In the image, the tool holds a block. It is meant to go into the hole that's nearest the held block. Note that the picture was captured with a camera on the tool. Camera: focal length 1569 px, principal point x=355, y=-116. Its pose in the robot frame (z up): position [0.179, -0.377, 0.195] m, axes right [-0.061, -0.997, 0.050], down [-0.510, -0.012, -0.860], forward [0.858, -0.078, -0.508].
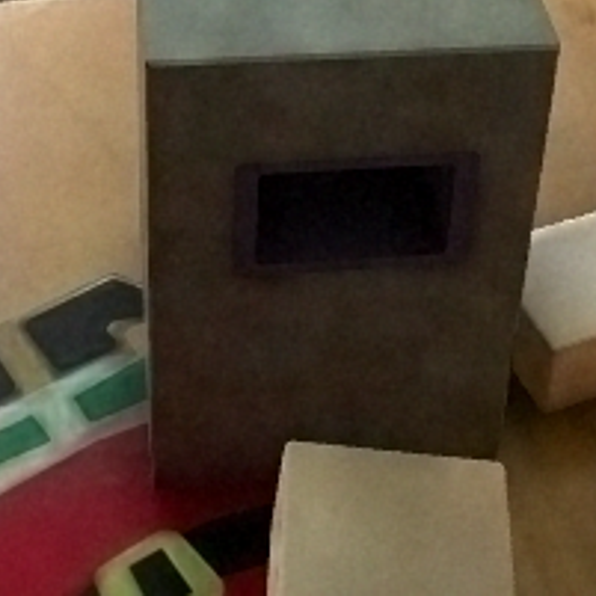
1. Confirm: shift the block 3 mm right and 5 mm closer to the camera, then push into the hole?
No. Swing the block's tail end 9 degrees right, pivoting on its leading end. Turn it 5 degrees counterclockwise, as seen from its tail end. Then make that move, and push it straight in.

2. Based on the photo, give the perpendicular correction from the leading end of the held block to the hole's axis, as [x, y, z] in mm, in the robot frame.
[0.2, -1.8, 5.6]

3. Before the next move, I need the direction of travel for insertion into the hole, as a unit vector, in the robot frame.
[1.00, 0.09, 0.00]

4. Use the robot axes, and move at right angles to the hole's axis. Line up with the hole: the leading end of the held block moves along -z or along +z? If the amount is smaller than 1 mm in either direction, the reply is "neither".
+z

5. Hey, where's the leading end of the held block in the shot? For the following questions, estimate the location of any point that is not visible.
x=386, y=490

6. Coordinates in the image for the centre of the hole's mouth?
x=355, y=215

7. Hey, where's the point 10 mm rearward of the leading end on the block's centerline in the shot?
x=387, y=569

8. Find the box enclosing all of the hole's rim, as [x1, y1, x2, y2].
[255, 163, 456, 265]

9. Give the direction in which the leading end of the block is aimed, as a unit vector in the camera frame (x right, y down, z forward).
[0.01, -0.52, 0.85]

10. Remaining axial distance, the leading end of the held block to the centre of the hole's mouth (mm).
39 mm

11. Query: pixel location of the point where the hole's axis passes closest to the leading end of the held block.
x=405, y=455

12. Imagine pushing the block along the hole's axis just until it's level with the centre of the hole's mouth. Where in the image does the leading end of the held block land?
x=339, y=247

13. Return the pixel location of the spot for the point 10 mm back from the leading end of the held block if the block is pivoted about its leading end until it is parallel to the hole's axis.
x=401, y=568

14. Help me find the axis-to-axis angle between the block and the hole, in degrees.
9 degrees
